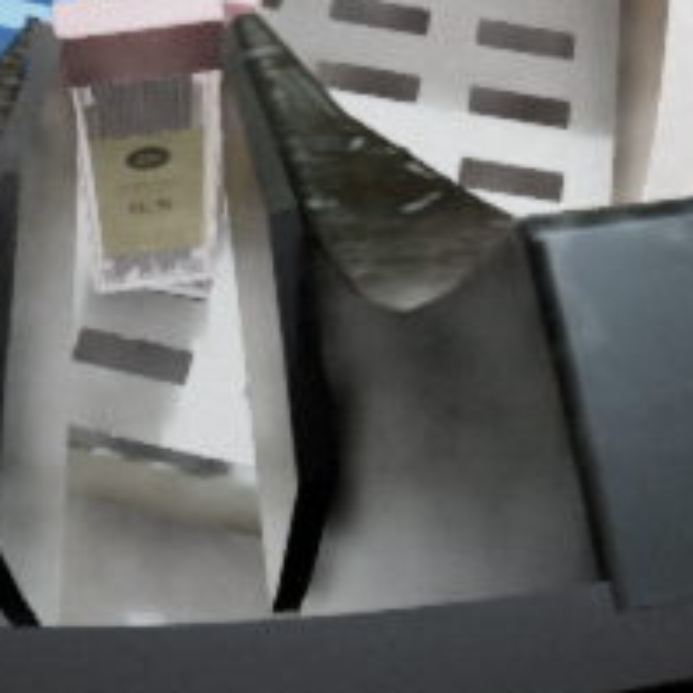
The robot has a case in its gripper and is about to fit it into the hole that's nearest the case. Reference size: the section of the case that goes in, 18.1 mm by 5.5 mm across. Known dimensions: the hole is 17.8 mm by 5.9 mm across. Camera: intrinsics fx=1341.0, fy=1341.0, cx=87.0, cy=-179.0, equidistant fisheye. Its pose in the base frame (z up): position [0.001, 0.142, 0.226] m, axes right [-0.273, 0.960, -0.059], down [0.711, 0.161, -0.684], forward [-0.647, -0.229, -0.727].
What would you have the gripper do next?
Roll the case 21 degrees clockwise, as seen from its tail end. Then guide it straight in.
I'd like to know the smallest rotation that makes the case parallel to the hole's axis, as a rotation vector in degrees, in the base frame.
[0, -2, 0]
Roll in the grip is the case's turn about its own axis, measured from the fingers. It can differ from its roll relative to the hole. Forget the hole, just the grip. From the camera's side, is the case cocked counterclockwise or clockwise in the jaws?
counterclockwise
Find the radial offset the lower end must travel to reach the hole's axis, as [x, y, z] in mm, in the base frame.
[-0.3, 0.4, 0.0]
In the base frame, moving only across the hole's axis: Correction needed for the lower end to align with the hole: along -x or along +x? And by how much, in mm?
-x, 0.3 mm
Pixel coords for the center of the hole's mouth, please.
(156, 274)
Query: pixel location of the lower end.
(153, 272)
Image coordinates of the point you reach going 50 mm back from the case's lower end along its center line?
(143, 116)
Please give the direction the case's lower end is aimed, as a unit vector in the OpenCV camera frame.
[0.06, 0.66, 0.75]
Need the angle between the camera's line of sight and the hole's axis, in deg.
24 degrees
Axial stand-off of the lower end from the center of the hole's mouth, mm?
1.1 mm
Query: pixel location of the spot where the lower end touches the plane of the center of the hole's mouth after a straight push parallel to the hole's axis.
(153, 275)
